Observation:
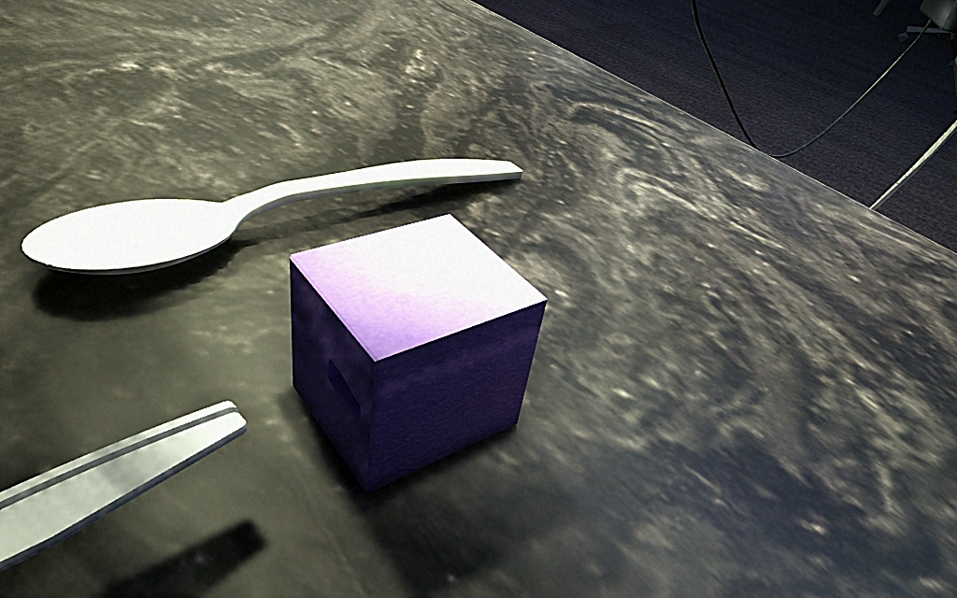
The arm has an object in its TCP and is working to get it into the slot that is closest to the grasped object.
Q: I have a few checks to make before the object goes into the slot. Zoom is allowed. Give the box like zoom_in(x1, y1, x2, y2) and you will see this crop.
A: zoom_in(0, 178, 420, 598)
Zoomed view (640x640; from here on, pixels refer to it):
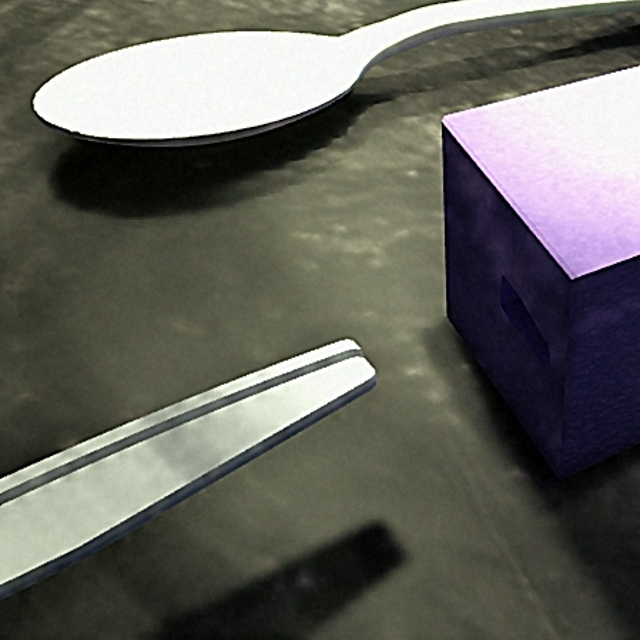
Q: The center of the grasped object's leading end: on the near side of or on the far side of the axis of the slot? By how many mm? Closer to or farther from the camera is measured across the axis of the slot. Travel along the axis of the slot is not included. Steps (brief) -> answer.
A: Leading end at [364, 361], slot at [524, 321]
Gap along the axis ≈ 19.3 mm
Pushed straight in, it lands at [508, 308]
Its miss has a component of 11.2 px to the far side
Scale that way ≈ 2.68 px/mm
Offset = 11.2 / 2.68 = 4.2 mm
Answer: far side, 4.2 mm
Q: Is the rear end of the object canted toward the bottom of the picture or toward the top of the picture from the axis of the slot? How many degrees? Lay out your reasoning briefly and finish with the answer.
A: Leading end at [364, 361]
30 mm back along its center line: [103, 486]
If it were straight, that would be at [91, 460]
The difference has a component of 28.5 px toward the bottom of the picture
At about 9.44 px/mm, that's 28.5 / 9.44 = 3.0 mm
Its rear end leans asin(3.0 / 30) = 6° that way, so its leading end points toward the top of the picture
Answer: down, 6°
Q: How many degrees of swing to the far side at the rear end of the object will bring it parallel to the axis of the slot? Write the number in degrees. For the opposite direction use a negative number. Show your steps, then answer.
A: If it were straight, the object would be seen about 78° from end-on
It's seen about 72° from end-on
Its rear end leans 78 - 72 = 6° to the near side, so its leading end points to the far side
Answer: 6
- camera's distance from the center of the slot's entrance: 14.6 cm
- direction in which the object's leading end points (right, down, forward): [0.71, -0.34, 0.62]
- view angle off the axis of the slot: 70°
